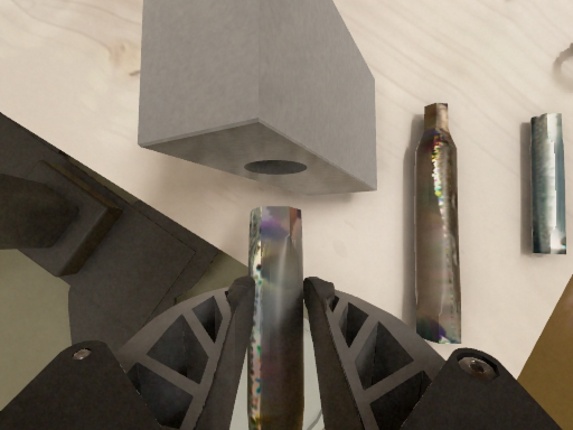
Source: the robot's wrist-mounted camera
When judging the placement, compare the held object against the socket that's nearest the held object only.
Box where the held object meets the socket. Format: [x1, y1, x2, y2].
[140, 100, 460, 420]
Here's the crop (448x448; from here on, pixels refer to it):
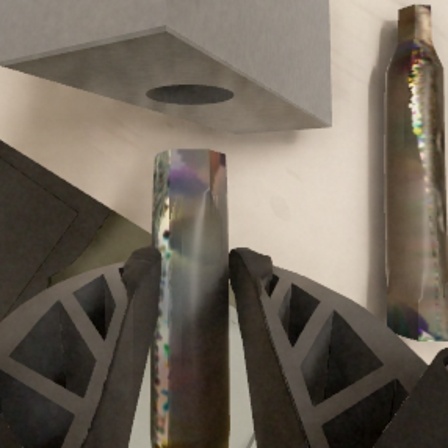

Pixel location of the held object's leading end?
[190, 154]

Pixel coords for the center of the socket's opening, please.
[190, 95]

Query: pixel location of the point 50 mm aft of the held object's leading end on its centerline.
[190, 358]

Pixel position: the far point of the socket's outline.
[190, 104]

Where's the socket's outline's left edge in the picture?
[145, 95]

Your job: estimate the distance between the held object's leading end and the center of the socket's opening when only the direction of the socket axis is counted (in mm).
14 mm

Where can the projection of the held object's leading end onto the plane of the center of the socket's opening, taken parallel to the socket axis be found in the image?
[190, 100]

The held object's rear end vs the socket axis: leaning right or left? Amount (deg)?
0°
